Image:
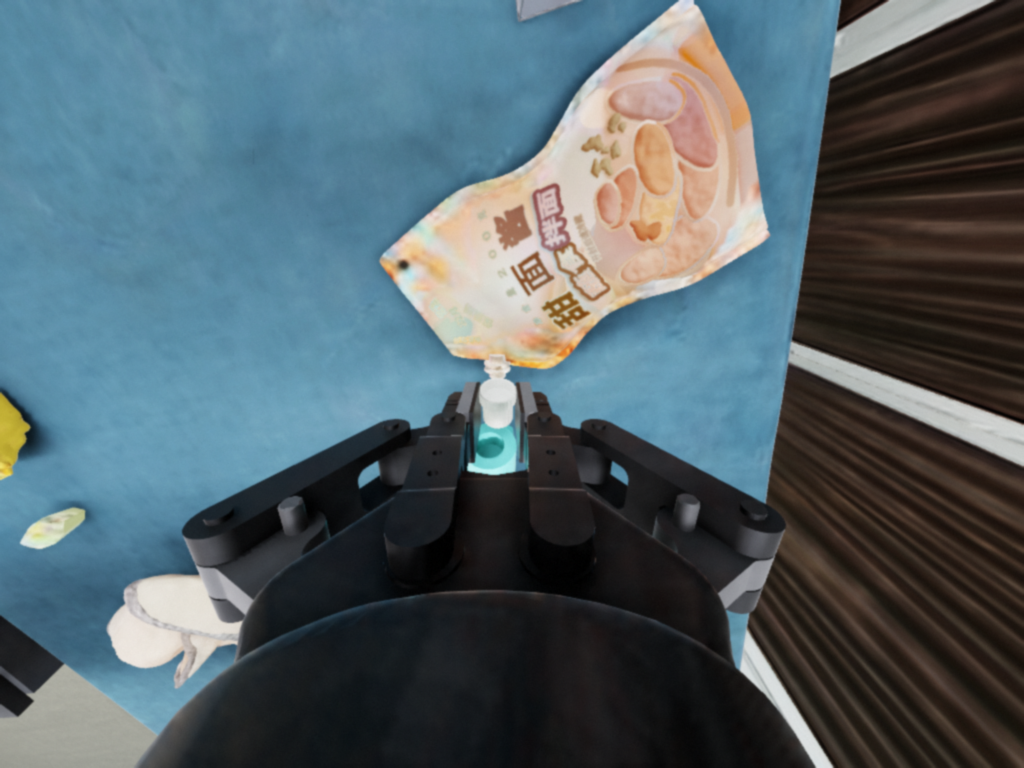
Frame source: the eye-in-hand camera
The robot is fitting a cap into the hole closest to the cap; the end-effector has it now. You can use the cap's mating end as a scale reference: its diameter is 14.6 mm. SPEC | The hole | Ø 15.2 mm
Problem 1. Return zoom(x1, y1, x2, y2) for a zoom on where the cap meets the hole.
zoom(440, 380, 560, 500)
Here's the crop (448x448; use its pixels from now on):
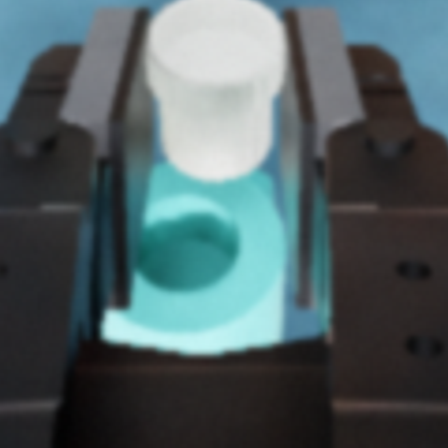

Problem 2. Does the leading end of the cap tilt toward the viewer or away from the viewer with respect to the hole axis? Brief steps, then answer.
Leading end at (216, 140)
10 mm back along its center line: (216, 88)
If it were straight, that would be at (215, 93)
The difference has a component of 5.8 px away from the viewer
At about 6.1 px/mm, that's 5.8 / 6.1 = 1.0 mm
Its tail end leans asin(1.0 / 10) = 6° that way, so its leading end points toward the viewer
So: Toward

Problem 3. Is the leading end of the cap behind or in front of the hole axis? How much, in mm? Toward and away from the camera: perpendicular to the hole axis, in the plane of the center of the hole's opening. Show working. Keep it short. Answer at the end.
Leading end at (216, 140), hole at (184, 242)
Gap along the axis ≈ 11.5 mm
Pushed straight in, it lands at (217, 189)
Its miss has a component of 51.3 px away from the viewer
Scale that way ≈ 6.14 px/mm
Offset = 51.3 / 6.14 = 8.4 mm
So: 8.4 mm behind
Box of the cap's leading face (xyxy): [161, 101, 271, 183]
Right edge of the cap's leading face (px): (271, 138)
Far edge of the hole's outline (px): (182, 195)
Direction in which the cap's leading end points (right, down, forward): [-0.02, 0.74, 0.67]
